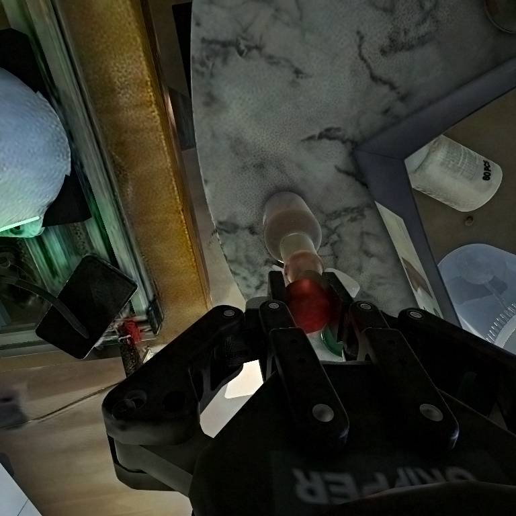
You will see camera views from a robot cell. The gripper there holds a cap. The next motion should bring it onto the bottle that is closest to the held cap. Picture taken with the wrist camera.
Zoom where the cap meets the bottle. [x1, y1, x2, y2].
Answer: [250, 250, 350, 350]
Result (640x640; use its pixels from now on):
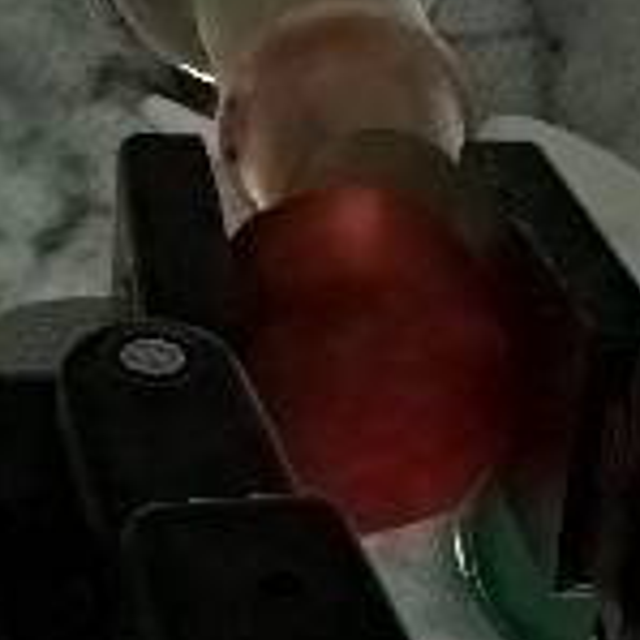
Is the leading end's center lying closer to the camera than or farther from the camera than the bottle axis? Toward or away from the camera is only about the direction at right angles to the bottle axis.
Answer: Closer
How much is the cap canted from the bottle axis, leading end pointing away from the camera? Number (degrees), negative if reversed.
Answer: -4
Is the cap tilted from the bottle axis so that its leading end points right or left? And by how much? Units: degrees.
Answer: 0°
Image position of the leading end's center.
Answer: [336, 312]
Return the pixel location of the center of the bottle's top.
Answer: [375, 217]
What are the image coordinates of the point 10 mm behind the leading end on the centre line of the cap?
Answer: [355, 383]
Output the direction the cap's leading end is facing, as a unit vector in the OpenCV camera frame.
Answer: [-0.02, -0.44, 0.90]
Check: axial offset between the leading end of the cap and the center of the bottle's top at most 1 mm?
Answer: No
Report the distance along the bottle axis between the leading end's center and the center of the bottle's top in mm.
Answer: 18.4 mm
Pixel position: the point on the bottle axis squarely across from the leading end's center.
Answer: [408, 317]
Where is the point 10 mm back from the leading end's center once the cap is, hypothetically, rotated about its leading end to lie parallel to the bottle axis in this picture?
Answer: [352, 376]
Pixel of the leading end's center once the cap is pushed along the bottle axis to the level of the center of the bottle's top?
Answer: [309, 212]
